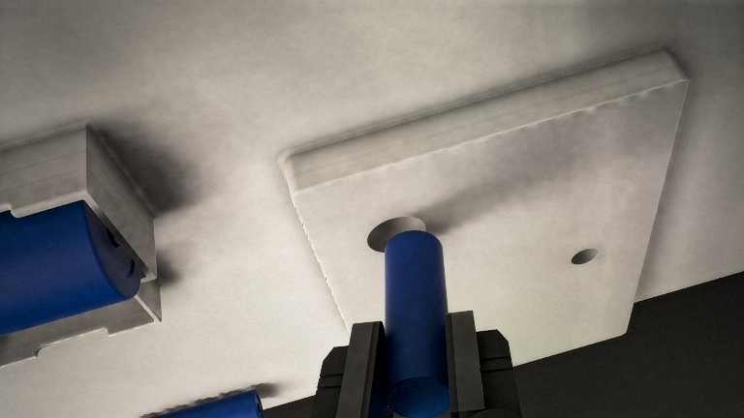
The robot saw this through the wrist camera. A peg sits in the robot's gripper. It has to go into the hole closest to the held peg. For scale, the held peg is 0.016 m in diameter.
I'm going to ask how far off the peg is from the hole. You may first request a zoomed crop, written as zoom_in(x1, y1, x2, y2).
zoom_in(280, 128, 570, 418)
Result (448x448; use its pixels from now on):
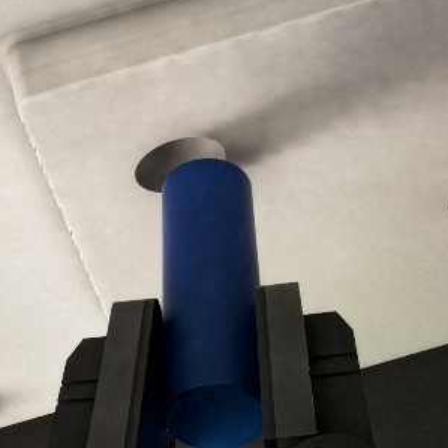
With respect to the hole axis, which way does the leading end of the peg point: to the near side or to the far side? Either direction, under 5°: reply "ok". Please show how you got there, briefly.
If it were straight, the peg would be seen about 58° from end-on
It's seen about 44° from end-on
Its rear end leans 58 - 44 = 14° to the near side, so its leading end points to the far side
Final answer: Far side
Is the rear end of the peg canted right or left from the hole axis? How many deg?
11° left
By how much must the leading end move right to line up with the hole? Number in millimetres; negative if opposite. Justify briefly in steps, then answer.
Leading end at (206, 189), hole at (180, 166)
Gap along the axis ≈ 7.3 mm
Pushed straight in, it lands at (196, 157)
Its miss has a component of 17.8 px right
Scale that way ≈ 5.48 px/mm
Offset = 17.8 / 5.48 = 3.2 mm
Final answer: -3.2
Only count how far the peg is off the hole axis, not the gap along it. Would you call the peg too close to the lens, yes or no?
Yes
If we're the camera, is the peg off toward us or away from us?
toward us
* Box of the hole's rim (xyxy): [135, 137, 225, 192]
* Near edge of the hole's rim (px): (172, 141)
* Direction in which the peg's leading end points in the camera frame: [0.01, -0.65, 0.76]
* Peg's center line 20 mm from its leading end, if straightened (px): (237, 285)
